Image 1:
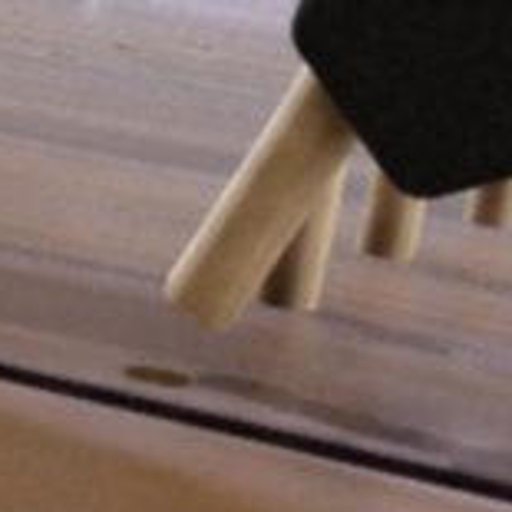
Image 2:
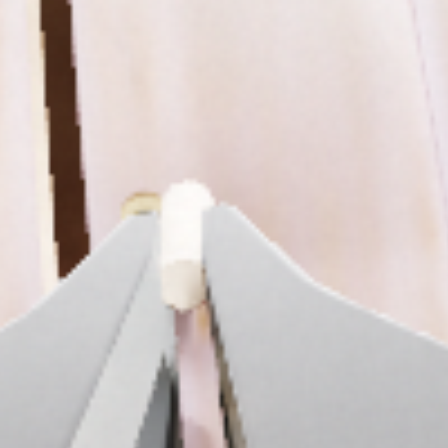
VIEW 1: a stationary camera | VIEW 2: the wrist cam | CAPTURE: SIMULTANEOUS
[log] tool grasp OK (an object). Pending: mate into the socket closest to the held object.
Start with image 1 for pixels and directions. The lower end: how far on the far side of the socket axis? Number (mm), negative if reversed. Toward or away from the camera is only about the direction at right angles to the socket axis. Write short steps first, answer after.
Lower end at [194, 311], socket at [159, 376]
Gap along the axis ≈ 4.1 mm
Pushed straight in, it lands at [183, 367]
Its miss has a component of 12.9 px further from the camera
Scale that way ≈ 2.85 px/mm
Offset = 12.9 / 2.85 = 4.5 mm
=> 4.5
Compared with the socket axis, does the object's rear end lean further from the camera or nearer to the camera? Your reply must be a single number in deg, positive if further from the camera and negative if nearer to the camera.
-10
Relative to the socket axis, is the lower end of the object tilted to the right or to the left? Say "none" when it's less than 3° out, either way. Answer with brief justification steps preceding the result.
Lower end at [194, 311]
10 mm back along its center line: [273, 192]
If it were straight, that would be at [222, 168]
The difference has a component of 54.1 px to the right
At about 14.72 px/mm, that's 54.1 / 14.72 = 3.7 mm
Its rear end leans asin(3.7 / 10) = 22° that way, so its lower end points to the left
=> left
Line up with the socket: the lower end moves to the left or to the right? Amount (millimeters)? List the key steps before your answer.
Lower end at [194, 311], socket at [159, 376]
Gap along the axis ≈ 4.1 mm
Pushed straight in, it lands at [183, 367]
Its miss has a component of 21.3 px to the right
Scale that way ≈ 14.32 px/mm
Offset = 21.3 / 14.32 = 1.5 mm
=> 1.5 mm left
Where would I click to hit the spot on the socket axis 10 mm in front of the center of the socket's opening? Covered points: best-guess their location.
[187, 233]
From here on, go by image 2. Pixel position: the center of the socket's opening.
[144, 213]
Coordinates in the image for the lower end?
[187, 204]
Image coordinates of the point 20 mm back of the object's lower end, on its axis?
[185, 253]
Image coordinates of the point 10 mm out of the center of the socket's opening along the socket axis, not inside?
[142, 197]
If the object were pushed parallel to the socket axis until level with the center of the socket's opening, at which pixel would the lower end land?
[187, 211]
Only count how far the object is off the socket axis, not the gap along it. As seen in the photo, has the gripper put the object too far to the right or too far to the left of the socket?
It has put it too far to the right.
